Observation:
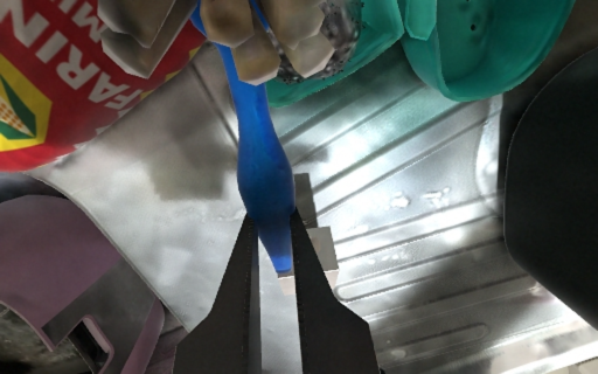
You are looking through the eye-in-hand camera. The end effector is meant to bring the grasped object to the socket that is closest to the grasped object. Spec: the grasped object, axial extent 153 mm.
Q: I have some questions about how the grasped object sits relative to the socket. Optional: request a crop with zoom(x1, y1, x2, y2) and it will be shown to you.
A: zoom(230, 210, 370, 350)
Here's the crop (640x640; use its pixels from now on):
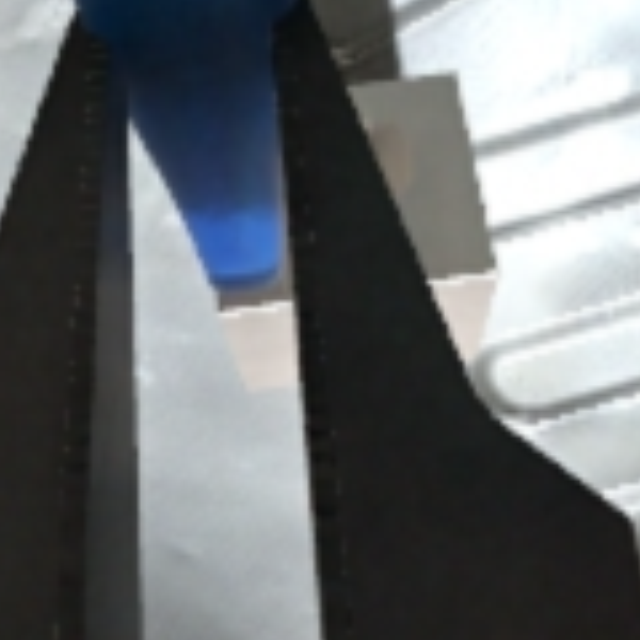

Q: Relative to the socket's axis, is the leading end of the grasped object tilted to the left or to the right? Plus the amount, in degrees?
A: 2° left

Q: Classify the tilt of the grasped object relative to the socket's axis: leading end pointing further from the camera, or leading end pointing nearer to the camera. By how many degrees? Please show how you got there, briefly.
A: Leading end at (245, 268)
50 mm back along its center line: (215, 138)
If it were straight, that would be at (191, 82)
The difference has a component of 57.2 px nearer to the camera
At about 11.38 px/mm, that's 57.2 / 11.38 = 5.0 mm
Its rear end leans asin(5.0 / 50) = 6° that way, so its leading end points further from the camera
=> 6° further

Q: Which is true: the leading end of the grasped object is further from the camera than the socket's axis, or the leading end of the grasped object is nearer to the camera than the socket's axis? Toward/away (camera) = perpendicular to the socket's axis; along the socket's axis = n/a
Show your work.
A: Leading end at (245, 268), socket at (355, 164)
Gap along the axis ≈ 17.2 mm
Pushed straight in, it lands at (257, 310)
Its miss has a component of 129.7 px nearer to the camera
Scale that way ≈ 7.53 px/mm
Offset = 129.7 / 7.53 = 17.2 mm
=> Nearer

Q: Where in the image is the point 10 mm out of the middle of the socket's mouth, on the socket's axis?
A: (354, 134)

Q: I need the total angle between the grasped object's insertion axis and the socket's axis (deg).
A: 6
